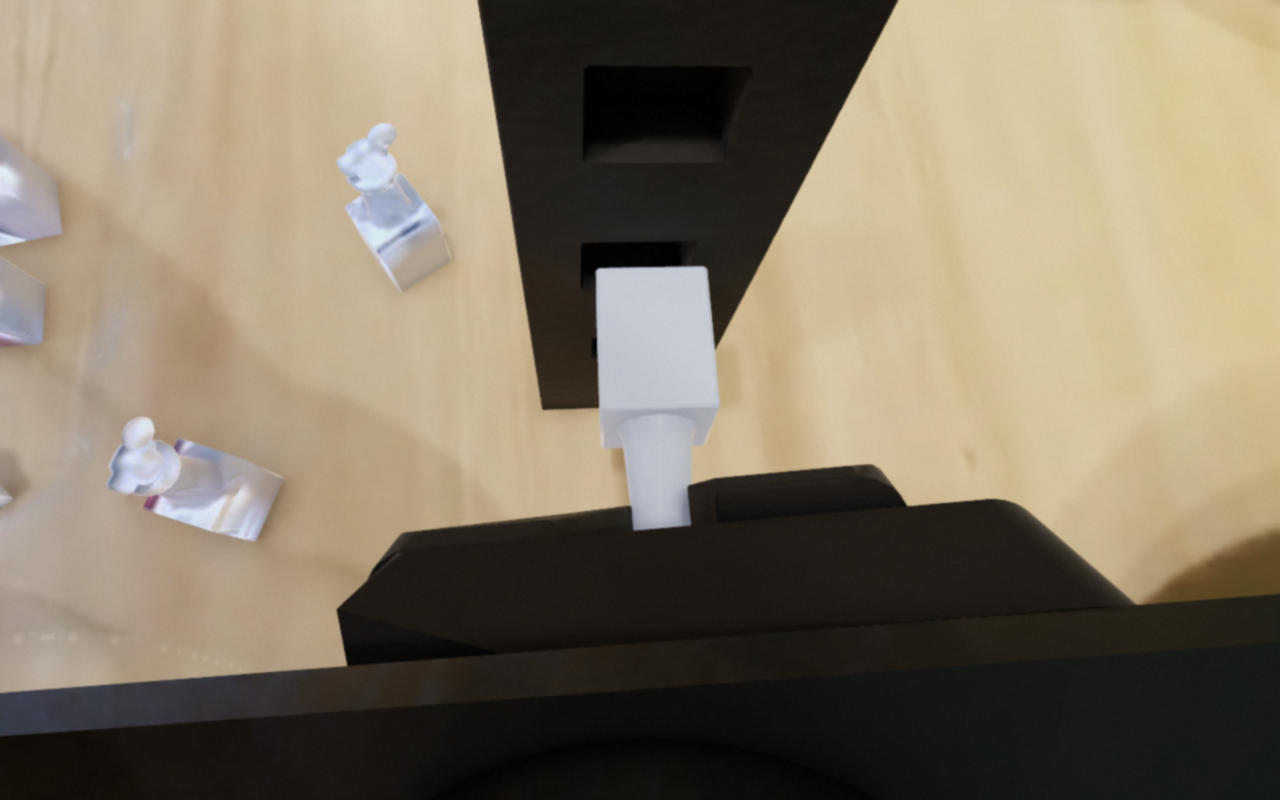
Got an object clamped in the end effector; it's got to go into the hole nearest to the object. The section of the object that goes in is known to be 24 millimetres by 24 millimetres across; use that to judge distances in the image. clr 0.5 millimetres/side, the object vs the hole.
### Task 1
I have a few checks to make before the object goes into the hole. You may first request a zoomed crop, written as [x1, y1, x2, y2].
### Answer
[470, 120, 930, 580]
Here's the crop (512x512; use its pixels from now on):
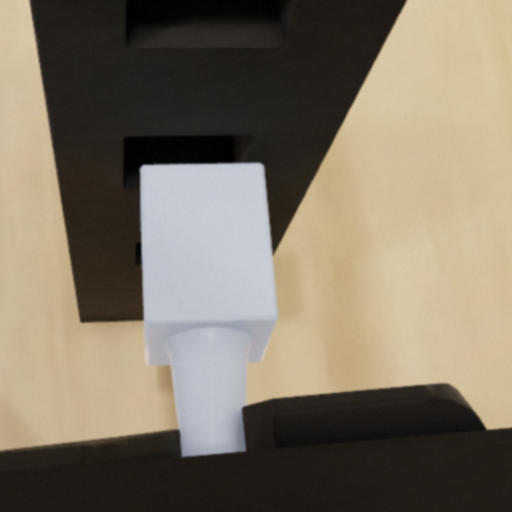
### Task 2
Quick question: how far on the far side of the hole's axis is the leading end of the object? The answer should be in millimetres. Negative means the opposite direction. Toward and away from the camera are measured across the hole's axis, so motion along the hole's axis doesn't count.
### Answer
1.7
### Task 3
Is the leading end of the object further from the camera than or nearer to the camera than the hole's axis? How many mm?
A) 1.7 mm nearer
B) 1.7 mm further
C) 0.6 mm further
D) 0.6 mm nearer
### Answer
B
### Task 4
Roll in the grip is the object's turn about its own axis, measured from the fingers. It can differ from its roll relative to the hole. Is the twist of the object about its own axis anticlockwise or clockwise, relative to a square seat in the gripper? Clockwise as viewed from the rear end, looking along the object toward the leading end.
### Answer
clockwise
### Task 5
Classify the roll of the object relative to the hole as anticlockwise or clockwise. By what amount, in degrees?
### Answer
anticlockwise, 2°
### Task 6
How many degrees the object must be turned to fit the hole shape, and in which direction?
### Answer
2° clockwise
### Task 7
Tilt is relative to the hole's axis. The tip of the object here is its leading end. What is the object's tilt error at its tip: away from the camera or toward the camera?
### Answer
The tip is off by 7° away from the camera.
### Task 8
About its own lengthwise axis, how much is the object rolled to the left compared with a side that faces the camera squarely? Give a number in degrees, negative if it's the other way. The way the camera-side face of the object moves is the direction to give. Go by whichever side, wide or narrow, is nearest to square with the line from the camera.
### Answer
-5
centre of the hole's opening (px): [184, 164]
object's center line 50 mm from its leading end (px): [213, 431]
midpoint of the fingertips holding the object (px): [215, 452]
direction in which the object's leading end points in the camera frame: [-0.05, -0.92, 0.39]
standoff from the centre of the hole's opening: 6.1 mm
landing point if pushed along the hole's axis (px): [197, 166]
